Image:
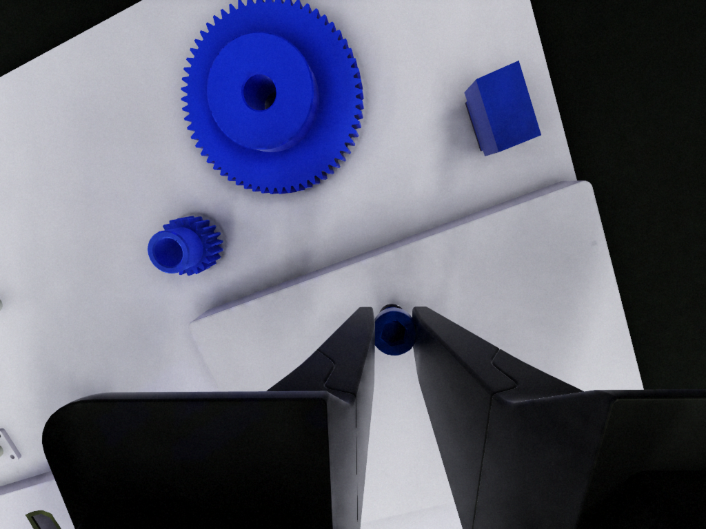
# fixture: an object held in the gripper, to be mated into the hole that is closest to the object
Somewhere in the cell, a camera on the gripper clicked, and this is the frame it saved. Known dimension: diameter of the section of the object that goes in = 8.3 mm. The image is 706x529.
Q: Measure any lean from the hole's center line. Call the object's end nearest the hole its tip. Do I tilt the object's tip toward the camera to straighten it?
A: Yes.
